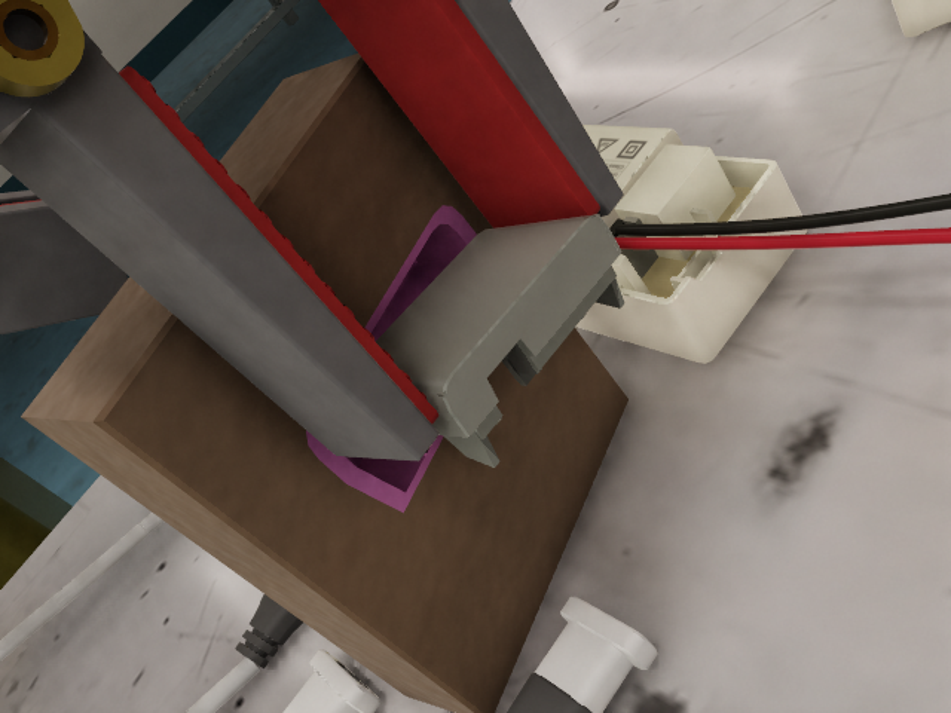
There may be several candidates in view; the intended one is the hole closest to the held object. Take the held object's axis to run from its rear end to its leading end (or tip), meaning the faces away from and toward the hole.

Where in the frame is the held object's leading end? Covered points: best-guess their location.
(443, 339)
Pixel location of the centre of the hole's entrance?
(421, 356)
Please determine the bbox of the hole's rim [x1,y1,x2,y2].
[322, 225, 499, 492]
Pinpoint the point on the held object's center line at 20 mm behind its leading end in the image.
(529, 339)
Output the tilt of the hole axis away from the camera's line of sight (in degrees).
44°
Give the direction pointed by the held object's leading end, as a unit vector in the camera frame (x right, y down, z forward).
[-0.64, -0.01, 0.77]
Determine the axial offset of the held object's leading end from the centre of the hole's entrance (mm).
6.7 mm
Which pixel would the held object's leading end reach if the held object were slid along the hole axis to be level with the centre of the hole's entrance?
(414, 340)
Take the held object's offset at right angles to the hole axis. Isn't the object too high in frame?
Yes
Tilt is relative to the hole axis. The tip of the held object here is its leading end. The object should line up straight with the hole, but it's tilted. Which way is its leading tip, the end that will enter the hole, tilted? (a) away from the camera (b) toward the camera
a
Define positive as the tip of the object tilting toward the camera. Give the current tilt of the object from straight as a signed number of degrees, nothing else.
-7
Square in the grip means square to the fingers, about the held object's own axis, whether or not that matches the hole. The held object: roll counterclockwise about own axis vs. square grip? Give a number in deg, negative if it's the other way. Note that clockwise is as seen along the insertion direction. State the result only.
-3
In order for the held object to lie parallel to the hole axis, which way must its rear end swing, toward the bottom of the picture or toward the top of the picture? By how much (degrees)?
up, 1°
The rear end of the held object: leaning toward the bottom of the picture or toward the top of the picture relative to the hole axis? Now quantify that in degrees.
down, 1°
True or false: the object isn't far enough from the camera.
True
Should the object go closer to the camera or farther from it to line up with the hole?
Farther
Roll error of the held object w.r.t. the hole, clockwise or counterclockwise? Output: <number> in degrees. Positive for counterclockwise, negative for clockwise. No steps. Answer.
-10
